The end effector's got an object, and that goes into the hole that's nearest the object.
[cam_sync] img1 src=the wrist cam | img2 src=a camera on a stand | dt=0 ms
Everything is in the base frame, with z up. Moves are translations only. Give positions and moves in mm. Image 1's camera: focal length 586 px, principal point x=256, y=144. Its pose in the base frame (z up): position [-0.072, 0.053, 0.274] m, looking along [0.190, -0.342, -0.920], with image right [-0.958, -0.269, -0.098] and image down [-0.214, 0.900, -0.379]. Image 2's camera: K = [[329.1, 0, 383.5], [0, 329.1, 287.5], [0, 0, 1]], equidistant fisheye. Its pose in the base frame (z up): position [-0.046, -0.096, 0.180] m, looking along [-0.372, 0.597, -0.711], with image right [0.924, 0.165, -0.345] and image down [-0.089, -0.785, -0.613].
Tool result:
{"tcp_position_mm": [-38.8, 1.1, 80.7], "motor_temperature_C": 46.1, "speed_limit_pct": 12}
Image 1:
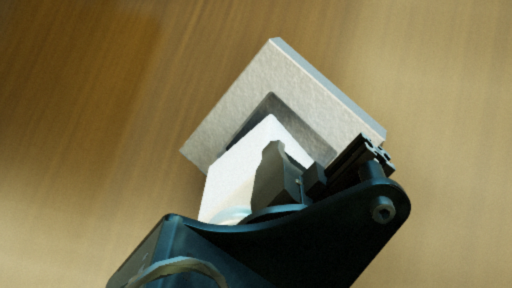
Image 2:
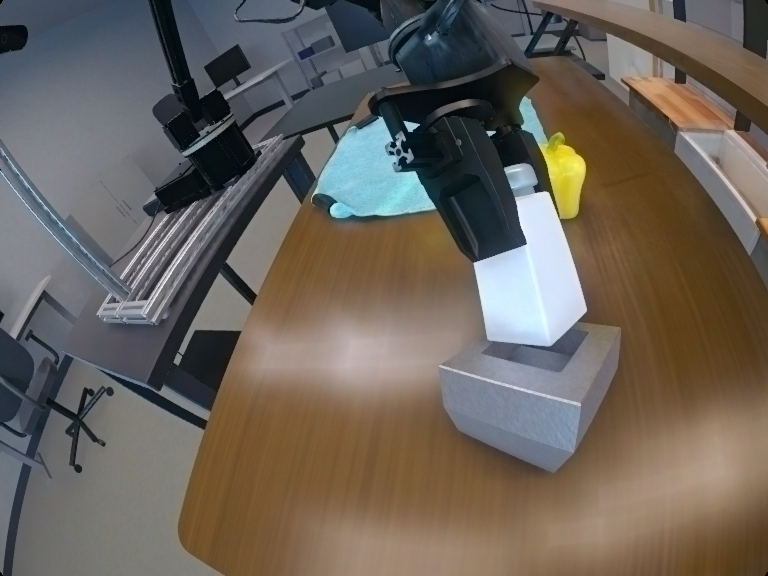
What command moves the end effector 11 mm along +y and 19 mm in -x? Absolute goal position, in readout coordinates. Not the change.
[-57.8, 12.1, 80.7]
